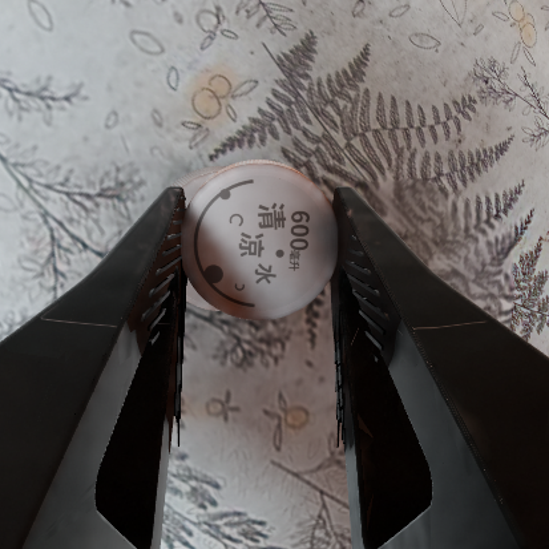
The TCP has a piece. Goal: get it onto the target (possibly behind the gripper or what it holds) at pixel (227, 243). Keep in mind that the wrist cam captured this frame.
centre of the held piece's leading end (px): (258, 232)
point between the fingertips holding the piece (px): (259, 212)
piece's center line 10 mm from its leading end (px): (259, 239)
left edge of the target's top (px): (154, 245)
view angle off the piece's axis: 7.9 degrees
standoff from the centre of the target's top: 33.9 mm
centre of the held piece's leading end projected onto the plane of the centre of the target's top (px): (223, 210)

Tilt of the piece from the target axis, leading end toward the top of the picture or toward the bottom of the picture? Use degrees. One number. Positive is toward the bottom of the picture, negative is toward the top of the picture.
1.9

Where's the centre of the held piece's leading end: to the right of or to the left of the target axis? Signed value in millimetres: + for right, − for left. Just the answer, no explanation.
-1.1

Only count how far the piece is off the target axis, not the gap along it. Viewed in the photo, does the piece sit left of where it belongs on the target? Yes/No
Yes

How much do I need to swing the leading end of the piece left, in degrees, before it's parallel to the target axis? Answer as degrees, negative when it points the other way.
14.2

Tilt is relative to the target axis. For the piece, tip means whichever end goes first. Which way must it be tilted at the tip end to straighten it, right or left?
left

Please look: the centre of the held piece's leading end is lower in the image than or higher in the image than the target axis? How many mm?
8.8 mm higher

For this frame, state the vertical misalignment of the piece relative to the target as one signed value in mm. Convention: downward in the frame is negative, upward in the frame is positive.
+8.8 mm
